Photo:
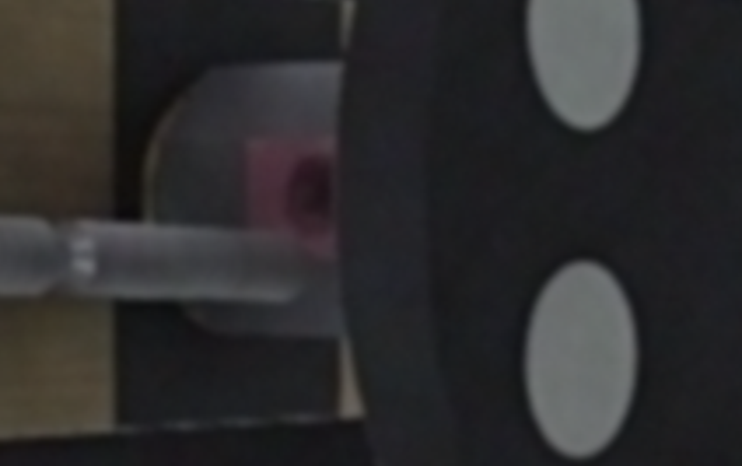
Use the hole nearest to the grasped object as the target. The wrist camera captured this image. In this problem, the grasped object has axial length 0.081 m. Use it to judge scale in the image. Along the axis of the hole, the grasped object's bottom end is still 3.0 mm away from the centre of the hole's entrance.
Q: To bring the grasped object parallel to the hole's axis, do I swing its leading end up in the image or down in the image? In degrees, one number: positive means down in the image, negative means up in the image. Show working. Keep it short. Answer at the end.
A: Leading end at (308, 267)
30 mm back along its center line: (72, 258)
If it were straight, that would be at (69, 264)
The difference has a component of 6.6 px up in the image
At about 12.24 px/mm, that's 6.6 / 12.24 = 0.5 mm
Its back end leans asin(0.5 / 30) = 1° that way, so its leading end points down in the image
=> -1
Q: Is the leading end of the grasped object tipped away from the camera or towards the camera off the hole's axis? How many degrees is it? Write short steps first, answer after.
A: If it were straight, the grasped object would be seen about 40° from end-on
It's seen about 40° from end-on
Its back end leans 40 - 40 = 0°
=> 0°
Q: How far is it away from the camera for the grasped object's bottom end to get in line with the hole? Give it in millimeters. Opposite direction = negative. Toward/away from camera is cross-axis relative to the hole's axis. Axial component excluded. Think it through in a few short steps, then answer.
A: Leading end at (308, 267), hole at (314, 198)
Gap along the axis ≈ 3.0 mm
Pushed straight in, it lands at (329, 268)
Its miss has a component of 15.5 px towards the camera
Scale that way ≈ 8.41 px/mm
Offset = 15.5 / 8.41 = 1.8 mm
=> 1.8
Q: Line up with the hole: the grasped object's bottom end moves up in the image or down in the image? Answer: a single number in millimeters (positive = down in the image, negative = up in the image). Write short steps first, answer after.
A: Leading end at (308, 267), hole at (314, 198)
Gap along the axis ≈ 3.0 mm
Pushed straight in, it lands at (329, 268)
Its miss has a component of 69.1 px down in the image
Scale that way ≈ 10.88 px/mm
Offset = 69.1 / 10.88 = 6.4 mm
=> -6.4
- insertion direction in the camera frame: [0.52, -0.06, 0.85]
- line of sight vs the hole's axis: 40°
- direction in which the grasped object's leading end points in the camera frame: [0.51, -0.04, 0.86]
